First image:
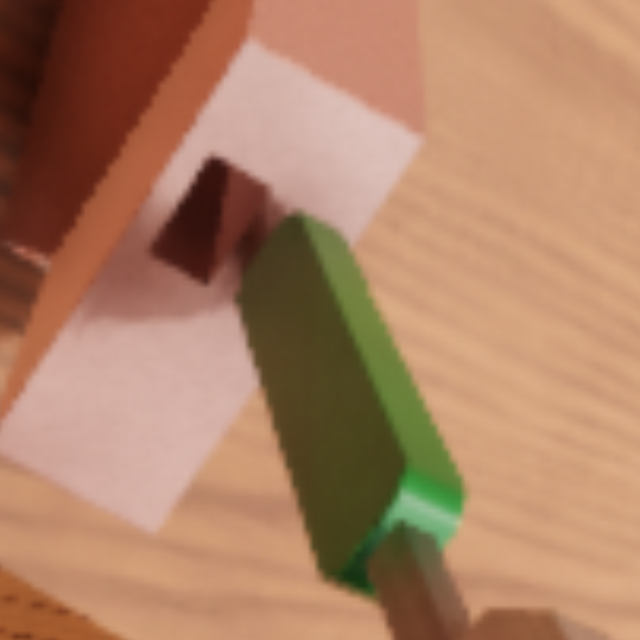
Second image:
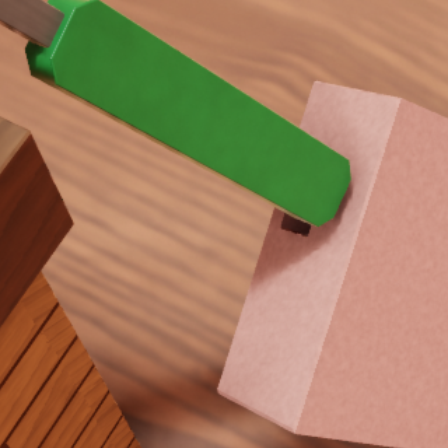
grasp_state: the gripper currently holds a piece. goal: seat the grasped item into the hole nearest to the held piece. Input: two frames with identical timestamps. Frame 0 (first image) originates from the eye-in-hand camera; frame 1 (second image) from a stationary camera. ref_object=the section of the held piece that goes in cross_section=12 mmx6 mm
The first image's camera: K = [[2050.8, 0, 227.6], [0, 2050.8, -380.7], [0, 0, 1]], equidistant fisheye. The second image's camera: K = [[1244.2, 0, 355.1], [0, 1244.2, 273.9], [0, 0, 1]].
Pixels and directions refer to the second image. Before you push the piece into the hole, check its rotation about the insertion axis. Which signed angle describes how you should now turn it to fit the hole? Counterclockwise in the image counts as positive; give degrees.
+3°
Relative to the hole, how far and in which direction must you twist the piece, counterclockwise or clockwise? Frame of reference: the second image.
Twist it 3° counterclockwise.
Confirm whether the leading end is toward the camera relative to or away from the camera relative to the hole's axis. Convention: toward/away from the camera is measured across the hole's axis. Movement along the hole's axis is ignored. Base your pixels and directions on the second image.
Toward
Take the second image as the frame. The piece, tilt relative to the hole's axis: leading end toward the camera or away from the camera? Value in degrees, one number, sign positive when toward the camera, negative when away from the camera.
-7
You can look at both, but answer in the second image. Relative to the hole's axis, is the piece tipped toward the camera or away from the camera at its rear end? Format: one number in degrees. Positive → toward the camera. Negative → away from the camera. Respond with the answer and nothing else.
7
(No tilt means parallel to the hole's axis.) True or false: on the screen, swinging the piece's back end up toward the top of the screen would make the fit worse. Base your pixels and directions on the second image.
True
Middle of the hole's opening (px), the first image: (209, 220)
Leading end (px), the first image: (285, 259)
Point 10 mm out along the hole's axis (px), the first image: (201, 259)
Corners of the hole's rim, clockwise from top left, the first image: (210, 152), (272, 187), (207, 286), (146, 252)
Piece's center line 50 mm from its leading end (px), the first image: (372, 480)
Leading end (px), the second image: (330, 194)
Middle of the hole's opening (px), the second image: (305, 195)
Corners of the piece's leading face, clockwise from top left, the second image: (330, 161), (356, 171), (330, 227), (304, 216)
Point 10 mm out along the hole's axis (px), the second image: (262, 181)
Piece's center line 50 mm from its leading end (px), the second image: (116, 68)
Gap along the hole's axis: 2.5 mm
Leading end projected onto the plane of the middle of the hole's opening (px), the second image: (340, 197)
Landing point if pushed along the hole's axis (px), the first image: (286, 249)
